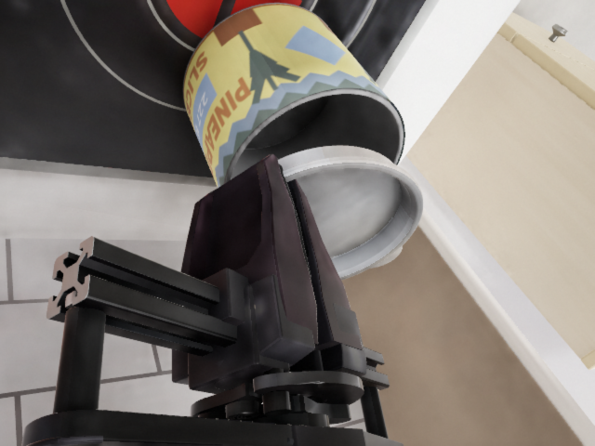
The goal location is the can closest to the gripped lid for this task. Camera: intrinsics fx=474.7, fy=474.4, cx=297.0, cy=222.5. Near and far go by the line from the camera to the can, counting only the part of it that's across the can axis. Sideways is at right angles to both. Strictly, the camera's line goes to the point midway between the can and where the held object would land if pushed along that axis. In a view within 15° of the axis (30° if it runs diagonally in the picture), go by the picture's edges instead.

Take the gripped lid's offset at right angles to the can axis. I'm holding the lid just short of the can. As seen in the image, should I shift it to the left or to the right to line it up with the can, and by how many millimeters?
To the right, 6.7 mm
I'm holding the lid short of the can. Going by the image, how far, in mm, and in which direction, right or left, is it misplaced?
6.7 mm, left
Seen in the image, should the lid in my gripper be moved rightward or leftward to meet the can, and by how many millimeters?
Rightward, 6.7 mm
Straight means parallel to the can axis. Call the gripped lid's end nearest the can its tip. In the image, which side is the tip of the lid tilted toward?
Right
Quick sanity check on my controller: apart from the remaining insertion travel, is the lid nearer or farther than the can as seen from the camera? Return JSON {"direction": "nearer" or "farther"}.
{"direction": "farther"}
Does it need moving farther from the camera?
No.
